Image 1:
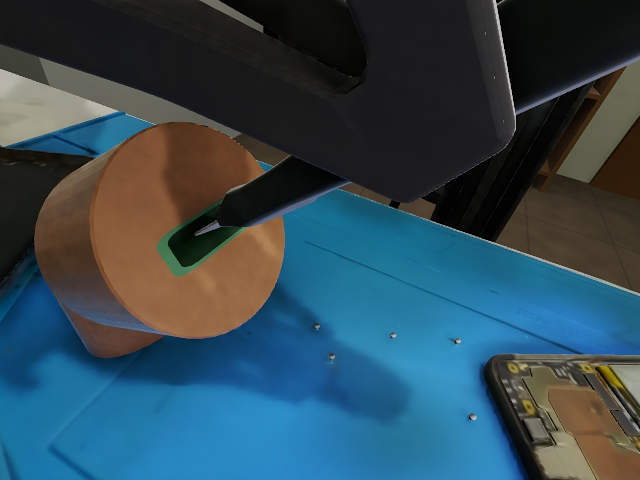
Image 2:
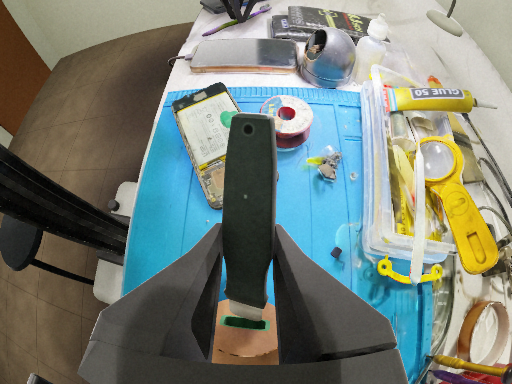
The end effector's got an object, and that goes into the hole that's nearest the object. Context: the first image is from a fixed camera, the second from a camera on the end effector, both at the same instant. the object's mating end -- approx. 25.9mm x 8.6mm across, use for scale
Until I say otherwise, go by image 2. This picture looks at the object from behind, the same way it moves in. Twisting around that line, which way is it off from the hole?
Clockwise.

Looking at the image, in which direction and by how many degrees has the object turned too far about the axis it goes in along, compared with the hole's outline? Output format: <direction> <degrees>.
clockwise 13

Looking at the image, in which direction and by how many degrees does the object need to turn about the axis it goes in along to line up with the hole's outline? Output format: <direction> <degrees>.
counterclockwise 13

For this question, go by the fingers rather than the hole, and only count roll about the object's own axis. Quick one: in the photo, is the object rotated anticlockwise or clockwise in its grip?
It's rotated clockwise in its grip.

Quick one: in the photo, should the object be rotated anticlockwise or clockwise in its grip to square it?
It should be rotated anticlockwise in its grip.

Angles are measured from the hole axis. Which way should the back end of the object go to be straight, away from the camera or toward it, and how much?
Away from the camera, 11 degrees.

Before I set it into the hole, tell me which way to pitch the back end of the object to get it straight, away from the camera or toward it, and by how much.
Away from the camera by 11°

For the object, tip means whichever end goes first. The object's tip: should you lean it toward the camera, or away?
toward
